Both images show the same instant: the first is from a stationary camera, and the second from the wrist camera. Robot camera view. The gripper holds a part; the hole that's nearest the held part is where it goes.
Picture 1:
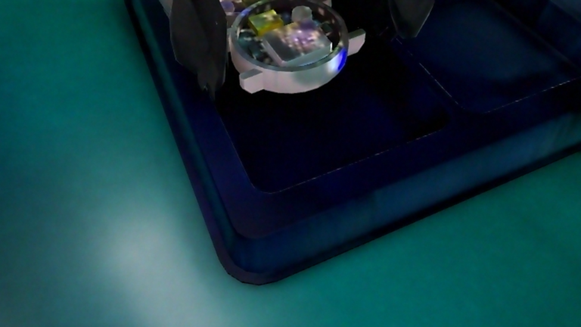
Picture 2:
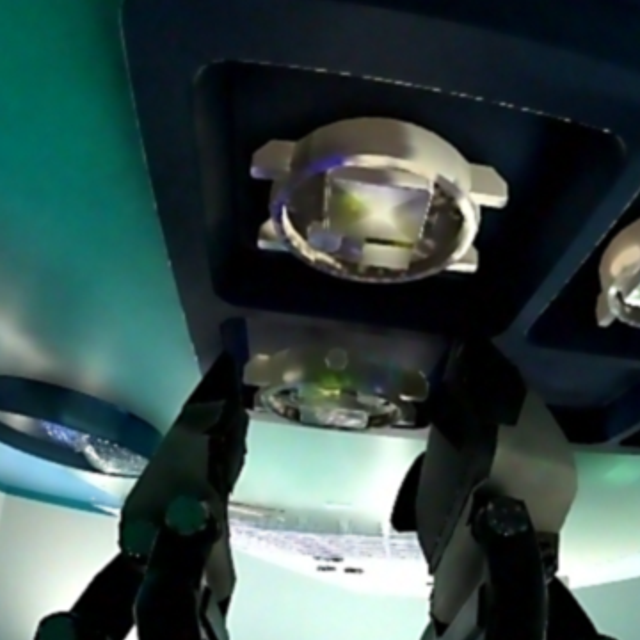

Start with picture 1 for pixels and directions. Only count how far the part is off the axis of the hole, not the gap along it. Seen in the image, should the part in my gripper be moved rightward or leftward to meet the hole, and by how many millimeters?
Rightward, 7.7 mm
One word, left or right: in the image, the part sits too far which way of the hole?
left
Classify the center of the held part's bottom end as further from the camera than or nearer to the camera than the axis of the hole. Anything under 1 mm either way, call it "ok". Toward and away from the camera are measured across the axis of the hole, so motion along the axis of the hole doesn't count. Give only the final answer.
further
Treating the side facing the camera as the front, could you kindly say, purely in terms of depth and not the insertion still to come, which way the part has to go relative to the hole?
Toward the front
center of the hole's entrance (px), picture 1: [313, 85]
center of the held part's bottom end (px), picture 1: [289, 55]
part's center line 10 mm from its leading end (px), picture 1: [288, 29]
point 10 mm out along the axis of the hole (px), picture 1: [314, 60]
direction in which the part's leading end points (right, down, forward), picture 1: [0.01, 0.57, 0.82]
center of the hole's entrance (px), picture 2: [341, 384]
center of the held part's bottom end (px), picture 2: [337, 372]
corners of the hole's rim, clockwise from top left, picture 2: [219, 314], [488, 350], [424, 430], [236, 407]
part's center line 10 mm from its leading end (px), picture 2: [333, 410]
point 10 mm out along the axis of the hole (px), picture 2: [338, 419]
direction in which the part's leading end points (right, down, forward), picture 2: [0.06, -0.89, 0.45]
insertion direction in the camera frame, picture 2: [0.05, -0.87, 0.48]
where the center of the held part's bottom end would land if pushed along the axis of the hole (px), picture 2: [338, 363]
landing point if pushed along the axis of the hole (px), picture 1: [289, 60]
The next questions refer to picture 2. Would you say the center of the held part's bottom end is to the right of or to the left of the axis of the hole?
left
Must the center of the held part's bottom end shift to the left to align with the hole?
no
